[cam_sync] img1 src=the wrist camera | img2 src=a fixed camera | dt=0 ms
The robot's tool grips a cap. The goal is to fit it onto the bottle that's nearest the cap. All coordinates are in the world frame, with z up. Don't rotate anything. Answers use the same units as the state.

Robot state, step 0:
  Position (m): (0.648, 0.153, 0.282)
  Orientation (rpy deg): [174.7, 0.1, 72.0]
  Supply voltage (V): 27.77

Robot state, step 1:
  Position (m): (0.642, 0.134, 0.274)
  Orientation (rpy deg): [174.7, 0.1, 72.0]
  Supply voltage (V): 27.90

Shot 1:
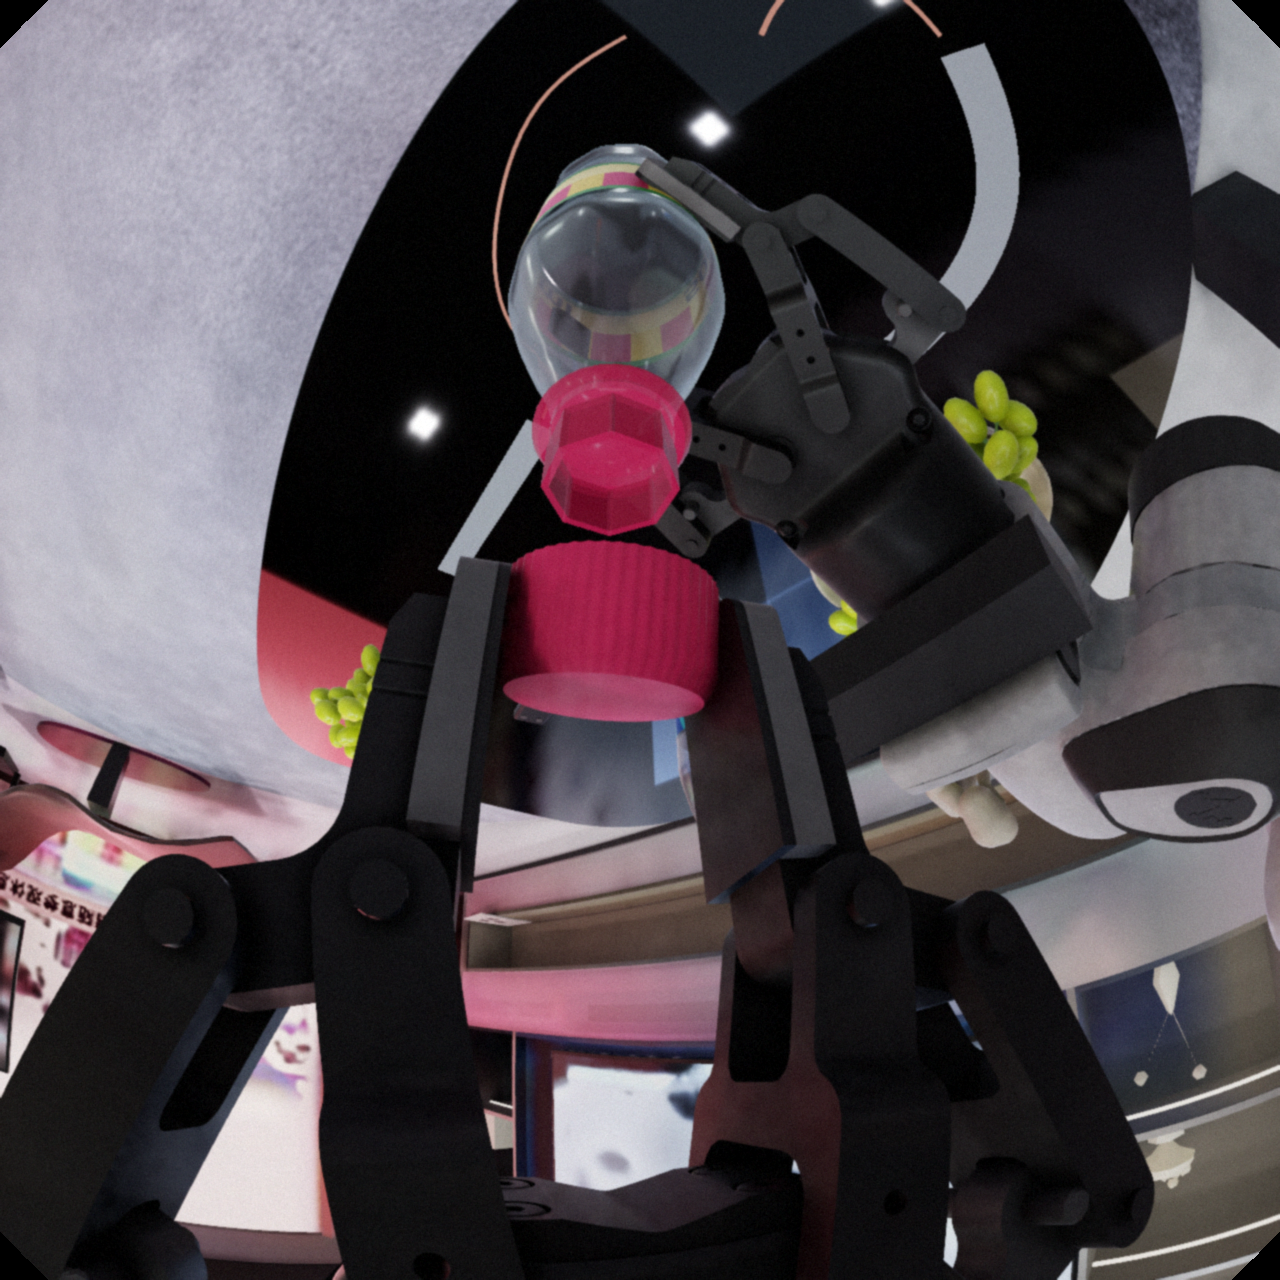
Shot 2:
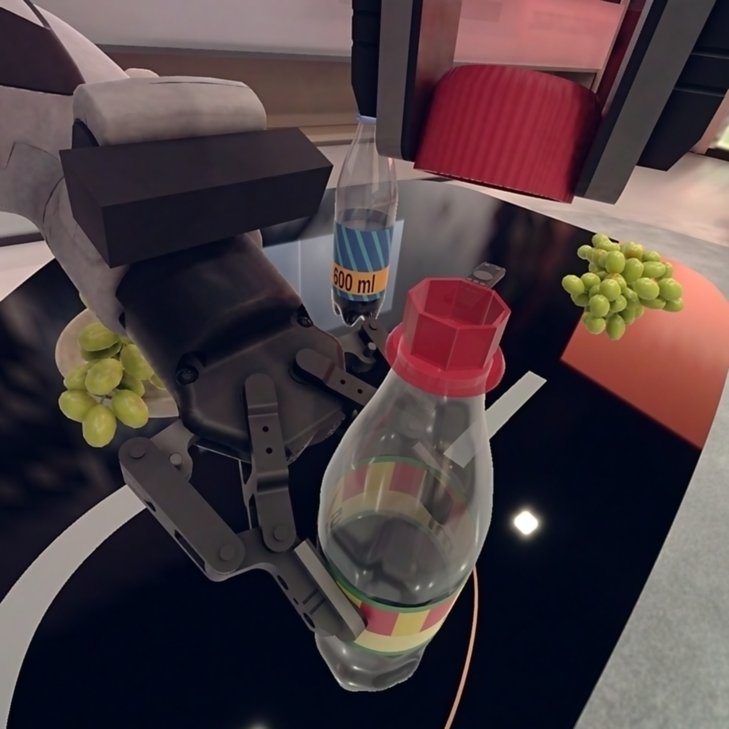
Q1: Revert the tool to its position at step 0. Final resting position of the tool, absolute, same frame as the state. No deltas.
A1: (0.648, 0.153, 0.282)
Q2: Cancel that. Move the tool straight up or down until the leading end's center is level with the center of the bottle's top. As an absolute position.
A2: (0.642, 0.134, 0.246)
